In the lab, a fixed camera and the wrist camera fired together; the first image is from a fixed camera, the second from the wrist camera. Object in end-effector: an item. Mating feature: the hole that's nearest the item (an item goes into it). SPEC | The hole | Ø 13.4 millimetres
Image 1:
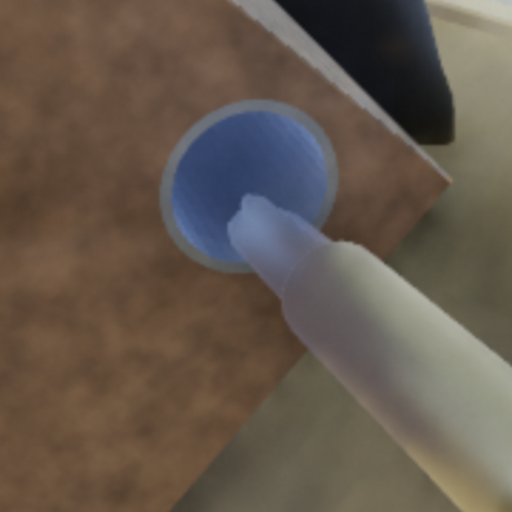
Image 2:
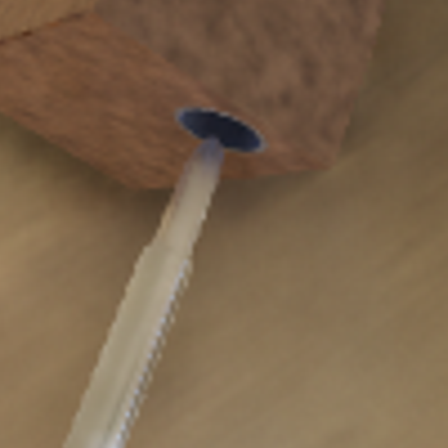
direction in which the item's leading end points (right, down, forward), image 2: [0.34, -0.81, 0.48]
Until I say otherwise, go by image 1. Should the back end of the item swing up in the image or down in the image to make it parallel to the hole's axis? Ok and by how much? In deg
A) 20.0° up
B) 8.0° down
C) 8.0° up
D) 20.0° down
B
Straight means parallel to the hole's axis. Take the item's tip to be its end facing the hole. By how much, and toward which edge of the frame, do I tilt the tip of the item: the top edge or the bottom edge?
8.0° toward the top edge
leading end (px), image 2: (214, 137)
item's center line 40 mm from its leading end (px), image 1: (435, 388)
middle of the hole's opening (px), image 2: (220, 130)
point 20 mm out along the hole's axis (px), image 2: (176, 247)
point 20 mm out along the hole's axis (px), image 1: (327, 297)
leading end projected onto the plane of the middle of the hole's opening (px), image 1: (241, 207)
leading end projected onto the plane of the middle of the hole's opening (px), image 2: (216, 133)
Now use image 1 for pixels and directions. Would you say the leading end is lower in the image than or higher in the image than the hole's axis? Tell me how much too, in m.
lower, 0.0016 m
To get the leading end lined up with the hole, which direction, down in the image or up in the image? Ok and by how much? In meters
up, 0.0016 m
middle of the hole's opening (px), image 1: (250, 189)
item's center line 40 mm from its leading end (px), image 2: (126, 367)
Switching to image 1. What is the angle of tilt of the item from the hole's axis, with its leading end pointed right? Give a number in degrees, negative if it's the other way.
-1.0
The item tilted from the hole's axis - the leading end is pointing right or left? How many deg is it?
left, 1.0°
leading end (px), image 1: (244, 211)
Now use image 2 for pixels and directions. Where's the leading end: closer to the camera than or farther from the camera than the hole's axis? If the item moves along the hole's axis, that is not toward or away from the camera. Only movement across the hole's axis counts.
farther
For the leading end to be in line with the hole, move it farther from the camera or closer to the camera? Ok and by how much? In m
closer, 0.0017 m
